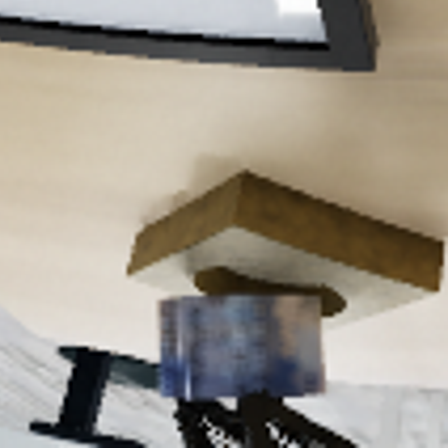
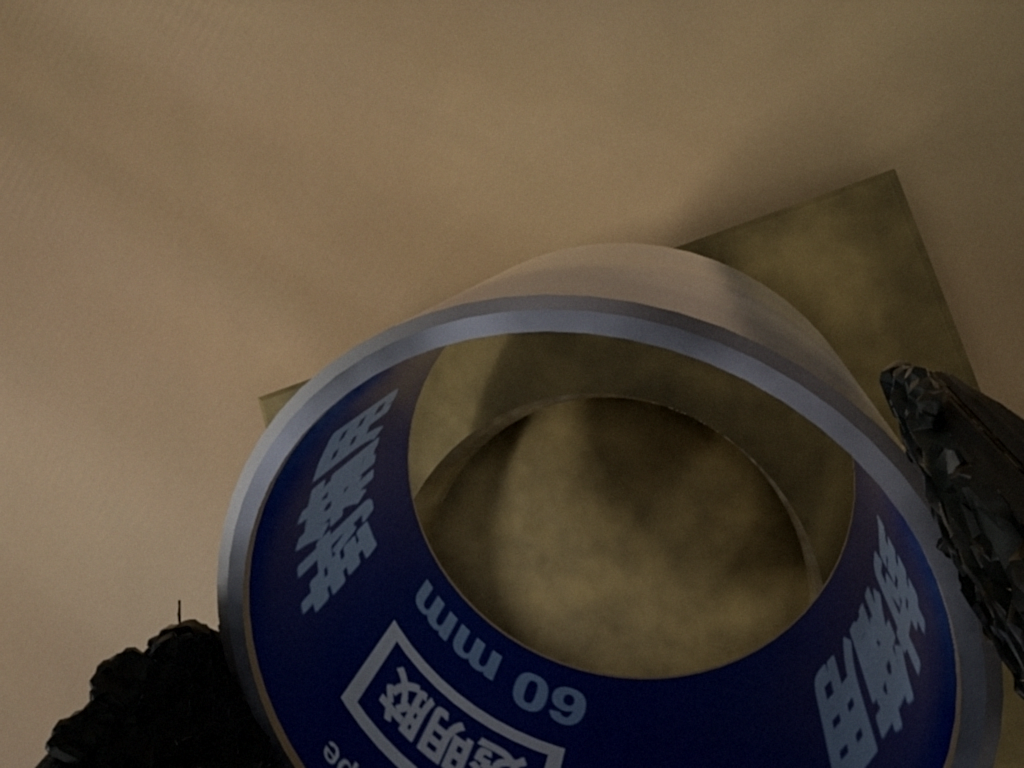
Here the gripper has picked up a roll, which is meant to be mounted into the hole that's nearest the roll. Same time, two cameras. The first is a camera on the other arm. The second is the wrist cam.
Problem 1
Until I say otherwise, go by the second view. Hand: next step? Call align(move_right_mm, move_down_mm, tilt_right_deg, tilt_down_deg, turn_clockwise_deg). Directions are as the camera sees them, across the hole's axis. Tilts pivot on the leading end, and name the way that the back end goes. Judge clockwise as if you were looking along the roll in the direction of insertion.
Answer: align(-6.1, 25.5, 1, -18, 0)
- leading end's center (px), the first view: (238, 300)
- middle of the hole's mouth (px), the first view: (268, 294)
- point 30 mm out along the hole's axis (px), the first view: (259, 344)
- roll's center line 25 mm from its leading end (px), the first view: (240, 346)
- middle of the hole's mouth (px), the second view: (592, 612)
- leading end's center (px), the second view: (615, 486)
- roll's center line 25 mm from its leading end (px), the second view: (596, 555)
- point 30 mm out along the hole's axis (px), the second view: (566, 661)
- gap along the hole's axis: 13.8 mm
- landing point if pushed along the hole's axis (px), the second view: (623, 480)
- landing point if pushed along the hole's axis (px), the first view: (243, 277)
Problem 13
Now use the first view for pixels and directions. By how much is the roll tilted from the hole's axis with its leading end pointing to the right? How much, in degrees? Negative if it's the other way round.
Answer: -13
